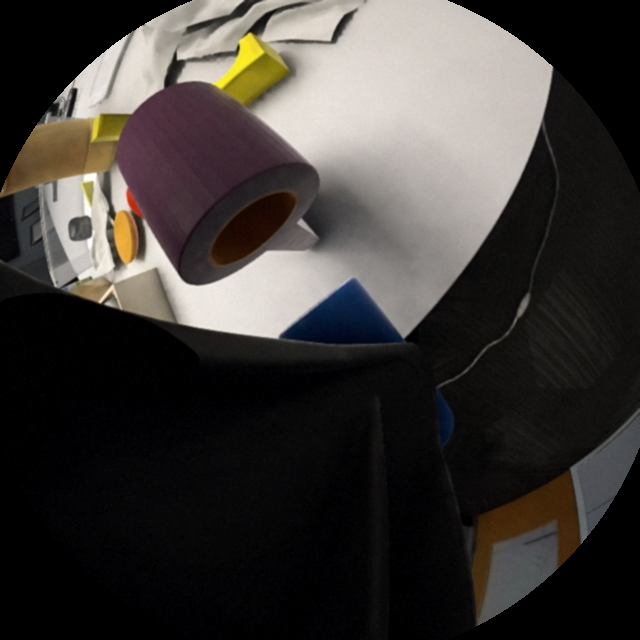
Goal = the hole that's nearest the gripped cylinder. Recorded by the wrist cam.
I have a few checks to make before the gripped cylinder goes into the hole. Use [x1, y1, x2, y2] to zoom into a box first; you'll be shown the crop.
[180, 190, 410, 420]
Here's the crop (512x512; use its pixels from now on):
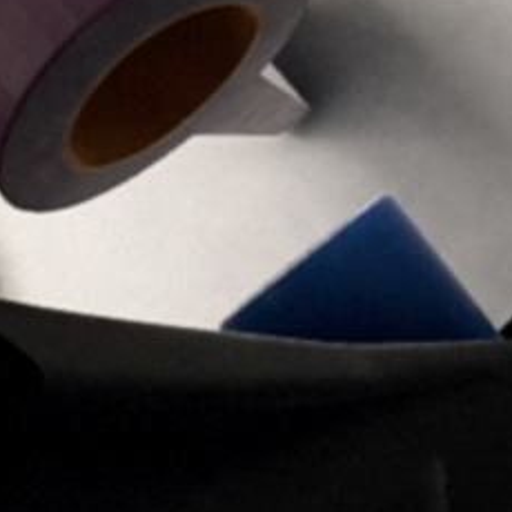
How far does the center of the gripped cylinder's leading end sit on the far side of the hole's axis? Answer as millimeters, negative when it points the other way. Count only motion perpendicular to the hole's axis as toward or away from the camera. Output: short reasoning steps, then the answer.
Leading end at [299, 257], hole at [165, 91]
Gap along the axis ≈ 28.7 mm
Pushed straight in, it lands at [169, 98]
Its miss has a component of 7.9 px away from the camera
Scale that way ≈ 2.62 px/mm
Offset = 7.9 / 2.62 = 3.0 mm
Final answer: 3.0
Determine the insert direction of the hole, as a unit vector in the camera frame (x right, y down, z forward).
[-0.63, -0.77, -0.08]
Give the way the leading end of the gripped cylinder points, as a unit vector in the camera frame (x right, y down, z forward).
[-0.63, -0.77, -0.09]
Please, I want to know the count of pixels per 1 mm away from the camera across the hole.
2.7
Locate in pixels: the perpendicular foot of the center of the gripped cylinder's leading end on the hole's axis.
[300, 256]
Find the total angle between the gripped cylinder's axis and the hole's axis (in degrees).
1
